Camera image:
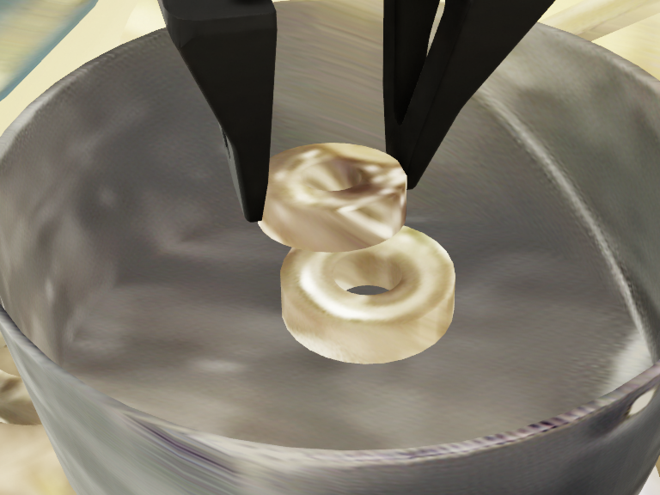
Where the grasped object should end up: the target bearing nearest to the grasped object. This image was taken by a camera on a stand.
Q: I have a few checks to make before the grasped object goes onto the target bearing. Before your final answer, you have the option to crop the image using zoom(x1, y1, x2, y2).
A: zoom(120, 90, 500, 470)
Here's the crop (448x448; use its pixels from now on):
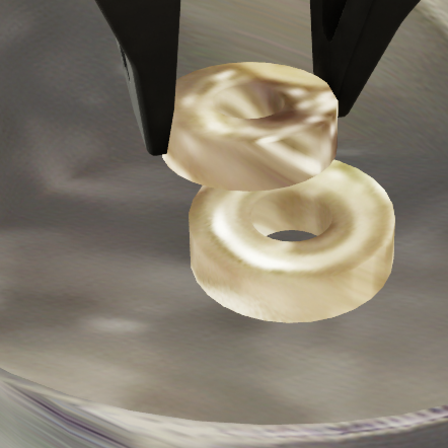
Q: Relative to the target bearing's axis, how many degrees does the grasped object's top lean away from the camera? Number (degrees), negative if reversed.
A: 8
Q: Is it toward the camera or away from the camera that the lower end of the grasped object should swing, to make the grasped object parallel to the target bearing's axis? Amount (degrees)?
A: away, 8 degrees
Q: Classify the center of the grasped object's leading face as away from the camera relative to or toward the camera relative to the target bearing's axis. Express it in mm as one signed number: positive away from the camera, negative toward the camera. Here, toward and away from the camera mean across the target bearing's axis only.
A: 6.1
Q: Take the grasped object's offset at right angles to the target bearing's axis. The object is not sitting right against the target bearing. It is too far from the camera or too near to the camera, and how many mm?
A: Too far from the camera, by 6.1 mm.
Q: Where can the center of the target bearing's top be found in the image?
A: (291, 215)
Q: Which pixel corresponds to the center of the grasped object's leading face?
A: (249, 147)
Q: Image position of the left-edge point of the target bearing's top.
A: (188, 216)
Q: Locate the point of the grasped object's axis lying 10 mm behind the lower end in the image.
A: (248, 101)
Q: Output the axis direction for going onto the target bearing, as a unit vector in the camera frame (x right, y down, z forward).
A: [0.01, 0.79, 0.61]
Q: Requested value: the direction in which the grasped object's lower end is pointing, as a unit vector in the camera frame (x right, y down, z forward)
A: [0.01, 0.87, 0.50]
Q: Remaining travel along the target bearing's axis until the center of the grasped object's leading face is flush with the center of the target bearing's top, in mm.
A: 12.0 mm
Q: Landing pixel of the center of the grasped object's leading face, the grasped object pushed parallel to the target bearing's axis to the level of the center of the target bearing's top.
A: (249, 196)
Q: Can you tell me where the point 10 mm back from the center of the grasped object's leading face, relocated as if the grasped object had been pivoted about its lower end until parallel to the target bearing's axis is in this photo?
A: (248, 105)
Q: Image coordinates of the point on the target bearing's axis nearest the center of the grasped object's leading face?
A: (291, 166)
